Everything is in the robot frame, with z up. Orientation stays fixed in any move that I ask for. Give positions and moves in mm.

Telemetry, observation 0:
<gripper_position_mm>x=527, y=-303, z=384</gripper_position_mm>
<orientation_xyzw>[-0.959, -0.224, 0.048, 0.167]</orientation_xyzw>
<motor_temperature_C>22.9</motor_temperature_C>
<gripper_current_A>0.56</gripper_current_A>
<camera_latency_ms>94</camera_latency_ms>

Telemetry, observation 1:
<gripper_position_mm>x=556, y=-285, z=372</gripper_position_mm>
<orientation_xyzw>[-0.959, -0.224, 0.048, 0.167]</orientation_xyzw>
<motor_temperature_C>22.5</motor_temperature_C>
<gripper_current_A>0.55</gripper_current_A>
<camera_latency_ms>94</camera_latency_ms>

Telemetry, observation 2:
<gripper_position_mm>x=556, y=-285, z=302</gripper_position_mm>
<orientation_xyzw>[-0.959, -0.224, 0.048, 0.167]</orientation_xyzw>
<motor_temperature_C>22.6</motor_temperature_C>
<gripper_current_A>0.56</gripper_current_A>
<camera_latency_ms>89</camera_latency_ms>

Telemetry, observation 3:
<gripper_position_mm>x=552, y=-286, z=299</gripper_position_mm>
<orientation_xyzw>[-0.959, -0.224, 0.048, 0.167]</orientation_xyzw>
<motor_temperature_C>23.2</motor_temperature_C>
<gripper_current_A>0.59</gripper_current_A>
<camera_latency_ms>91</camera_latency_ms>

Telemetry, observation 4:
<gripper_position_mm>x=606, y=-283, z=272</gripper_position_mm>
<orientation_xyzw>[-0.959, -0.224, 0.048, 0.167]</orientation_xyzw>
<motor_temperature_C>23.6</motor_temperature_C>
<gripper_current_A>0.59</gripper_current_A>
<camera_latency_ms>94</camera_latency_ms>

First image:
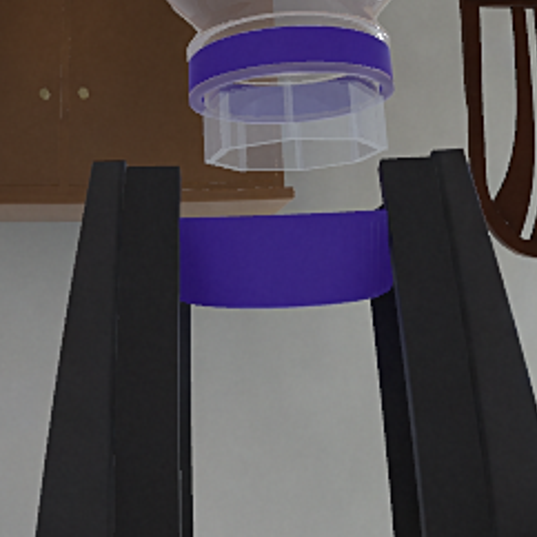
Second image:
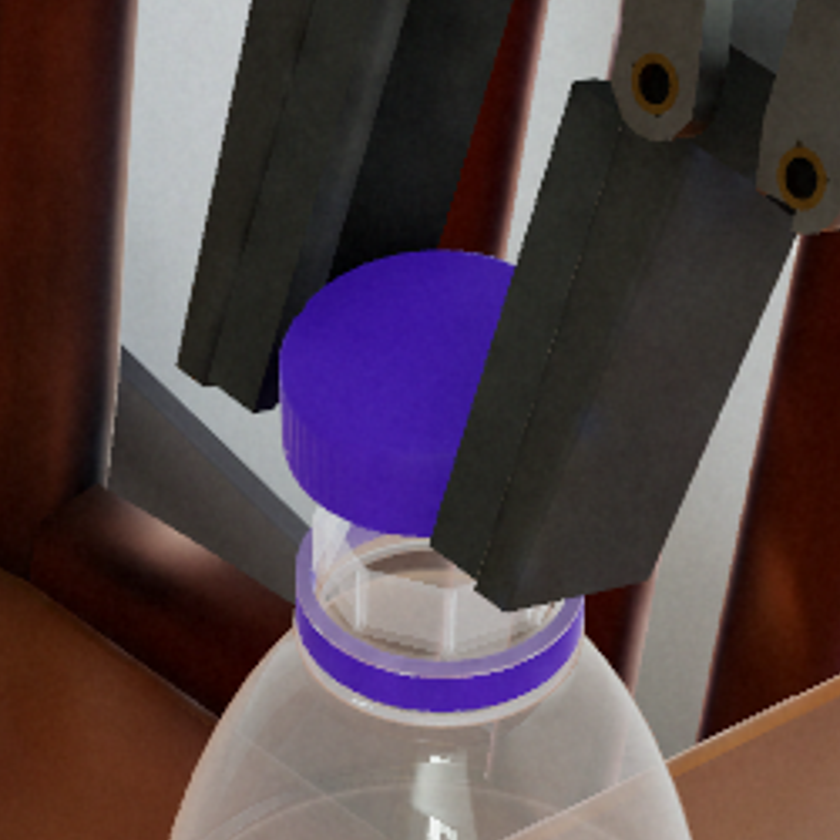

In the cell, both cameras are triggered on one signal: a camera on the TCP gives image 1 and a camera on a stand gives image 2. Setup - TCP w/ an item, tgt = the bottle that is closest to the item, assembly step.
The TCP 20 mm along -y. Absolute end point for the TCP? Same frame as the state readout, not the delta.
x=606, y=-303, z=272

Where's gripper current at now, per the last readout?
0.59 A
